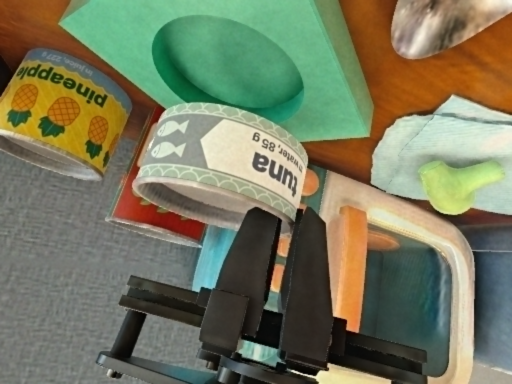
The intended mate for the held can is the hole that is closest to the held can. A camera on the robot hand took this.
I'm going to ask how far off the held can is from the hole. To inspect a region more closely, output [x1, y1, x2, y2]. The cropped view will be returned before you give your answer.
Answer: [100, 0, 410, 310]
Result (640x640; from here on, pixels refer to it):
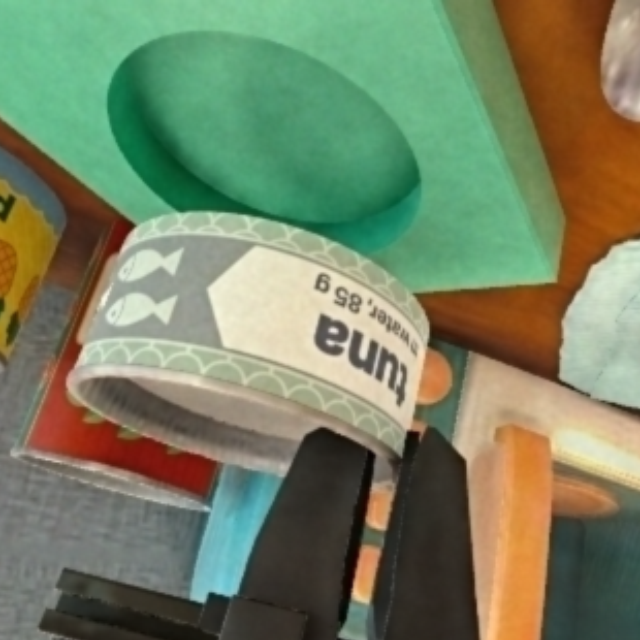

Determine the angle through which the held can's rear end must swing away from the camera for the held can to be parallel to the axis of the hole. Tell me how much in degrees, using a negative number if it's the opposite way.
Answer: 0

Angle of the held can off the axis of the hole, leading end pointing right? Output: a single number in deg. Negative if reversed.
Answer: 0

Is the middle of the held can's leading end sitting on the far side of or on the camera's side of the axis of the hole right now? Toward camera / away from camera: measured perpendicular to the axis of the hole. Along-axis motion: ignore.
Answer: Far side
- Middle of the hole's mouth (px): [265, 172]
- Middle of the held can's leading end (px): [276, 306]
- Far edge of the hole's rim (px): [247, 247]
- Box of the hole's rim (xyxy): [107, 31, 420, 260]
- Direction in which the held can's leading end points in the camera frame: [0.23, -0.93, 0.29]
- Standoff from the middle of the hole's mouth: 26.1 mm
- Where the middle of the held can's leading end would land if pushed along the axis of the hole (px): [306, 204]
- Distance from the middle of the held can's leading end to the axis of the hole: 12.2 mm
